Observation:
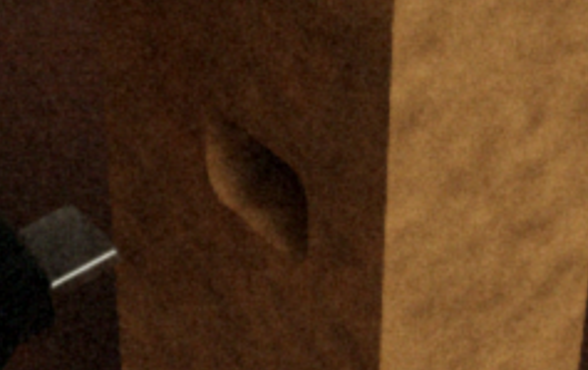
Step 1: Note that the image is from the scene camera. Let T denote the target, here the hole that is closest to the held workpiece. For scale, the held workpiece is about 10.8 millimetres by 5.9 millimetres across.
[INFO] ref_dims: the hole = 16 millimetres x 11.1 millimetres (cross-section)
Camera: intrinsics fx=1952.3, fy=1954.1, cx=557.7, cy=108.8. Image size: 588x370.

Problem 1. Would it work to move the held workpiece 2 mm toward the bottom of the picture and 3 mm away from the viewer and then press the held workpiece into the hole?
Not yet. Tilt the held workpiece's tail end 4 deg toward the top of the picture and 4 deg toward the viewer, pivoting on its leading end. Roll it 2 deg anticlockwise, as seen from its tail end. Then make that move, and guide it straight in.
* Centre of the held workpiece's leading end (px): (95, 232)
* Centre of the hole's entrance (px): (256, 185)
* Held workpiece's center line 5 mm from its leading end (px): (46, 259)
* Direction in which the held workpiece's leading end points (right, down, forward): [0.73, -0.43, 0.53]
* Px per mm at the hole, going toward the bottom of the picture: 10.6
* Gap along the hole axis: 18 mm
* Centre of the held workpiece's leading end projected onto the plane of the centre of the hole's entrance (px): (258, 158)
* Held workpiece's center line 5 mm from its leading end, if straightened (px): (45, 255)
